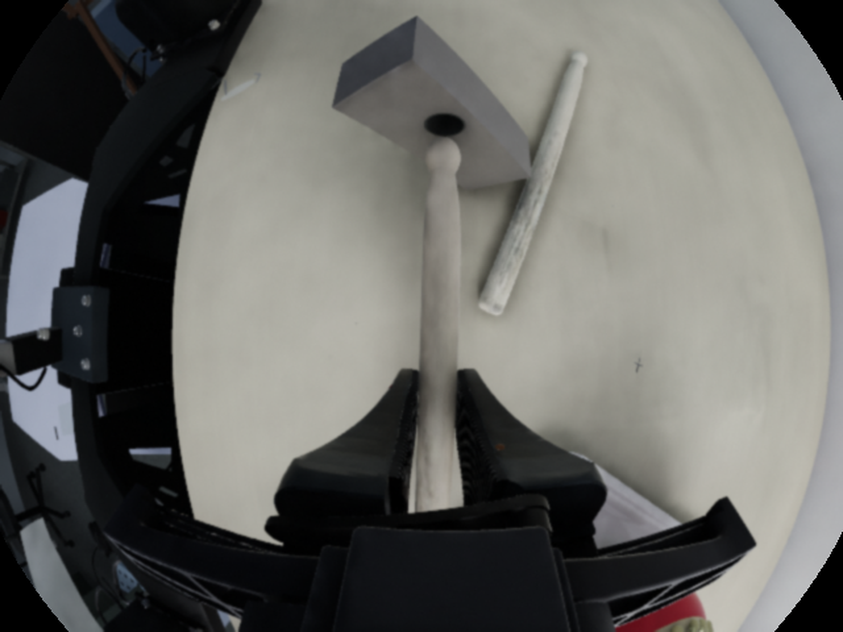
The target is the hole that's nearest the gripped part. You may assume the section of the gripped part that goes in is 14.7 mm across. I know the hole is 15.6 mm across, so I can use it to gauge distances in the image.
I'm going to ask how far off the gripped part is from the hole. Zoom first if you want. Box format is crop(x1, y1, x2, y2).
crop(350, 70, 510, 230)
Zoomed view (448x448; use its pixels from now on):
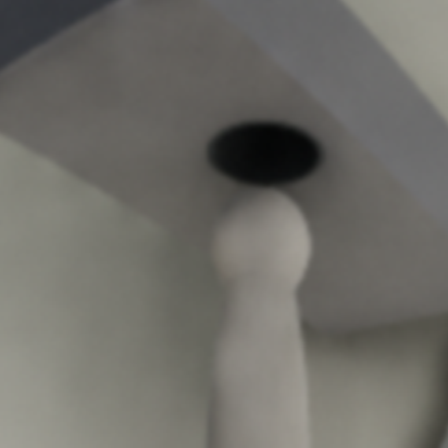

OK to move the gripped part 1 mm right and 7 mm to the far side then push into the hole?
No. That move goes the wrong way. Move the gripped part 1 mm right and 7 mm to the near side. Then push it straight in.

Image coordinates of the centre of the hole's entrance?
(265, 154)

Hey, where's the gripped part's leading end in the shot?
(260, 192)

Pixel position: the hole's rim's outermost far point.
(264, 182)

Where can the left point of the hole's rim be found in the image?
(212, 153)

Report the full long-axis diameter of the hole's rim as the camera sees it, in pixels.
106 px

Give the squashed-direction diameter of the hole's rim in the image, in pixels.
58 px

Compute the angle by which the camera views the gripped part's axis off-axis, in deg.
56.5°

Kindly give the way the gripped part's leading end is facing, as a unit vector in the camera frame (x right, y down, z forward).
[0.03, -1.00, 0.04]

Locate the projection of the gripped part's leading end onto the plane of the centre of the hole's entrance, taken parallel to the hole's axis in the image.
(261, 181)

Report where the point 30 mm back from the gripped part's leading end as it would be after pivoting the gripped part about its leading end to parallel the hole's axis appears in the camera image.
(255, 364)

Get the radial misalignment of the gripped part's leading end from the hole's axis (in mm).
7 mm
